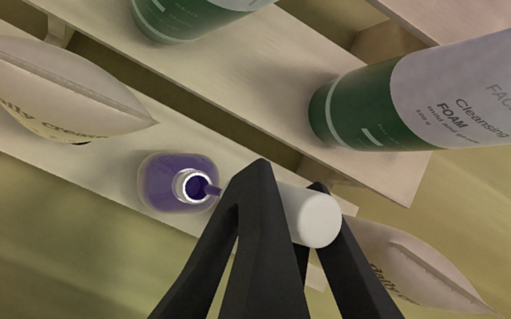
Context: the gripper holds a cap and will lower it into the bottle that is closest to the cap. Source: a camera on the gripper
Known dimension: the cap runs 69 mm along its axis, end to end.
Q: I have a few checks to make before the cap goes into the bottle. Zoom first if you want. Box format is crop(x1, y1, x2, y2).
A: crop(160, 130, 260, 230)
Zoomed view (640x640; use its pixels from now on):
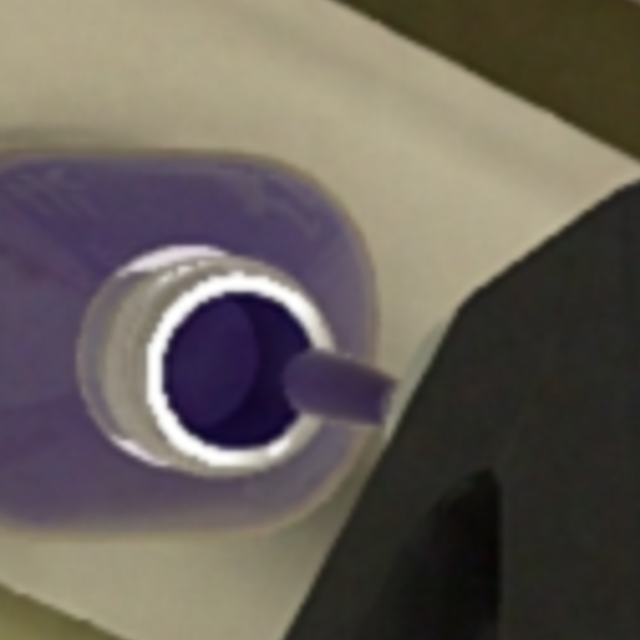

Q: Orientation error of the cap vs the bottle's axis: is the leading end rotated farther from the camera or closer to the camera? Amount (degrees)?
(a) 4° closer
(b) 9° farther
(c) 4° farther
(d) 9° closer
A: d

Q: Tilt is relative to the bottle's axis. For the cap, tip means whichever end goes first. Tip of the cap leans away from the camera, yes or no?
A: No

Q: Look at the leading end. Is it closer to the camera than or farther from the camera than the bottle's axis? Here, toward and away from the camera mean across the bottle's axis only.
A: farther

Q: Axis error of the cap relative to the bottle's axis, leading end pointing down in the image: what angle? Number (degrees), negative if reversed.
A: 0

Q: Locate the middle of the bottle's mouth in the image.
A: [239, 371]

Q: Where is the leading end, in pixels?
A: [306, 379]

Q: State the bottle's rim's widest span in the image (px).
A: 157

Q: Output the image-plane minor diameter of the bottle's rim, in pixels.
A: 149

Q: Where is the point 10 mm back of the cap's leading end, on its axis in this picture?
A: [381, 401]

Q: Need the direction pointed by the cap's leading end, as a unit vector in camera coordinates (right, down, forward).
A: [-0.50, -0.07, 0.87]

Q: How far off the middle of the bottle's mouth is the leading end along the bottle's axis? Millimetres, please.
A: 4.0 mm

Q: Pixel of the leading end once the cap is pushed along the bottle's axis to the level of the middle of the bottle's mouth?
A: [286, 374]

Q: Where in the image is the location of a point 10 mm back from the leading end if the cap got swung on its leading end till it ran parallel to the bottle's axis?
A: [357, 392]
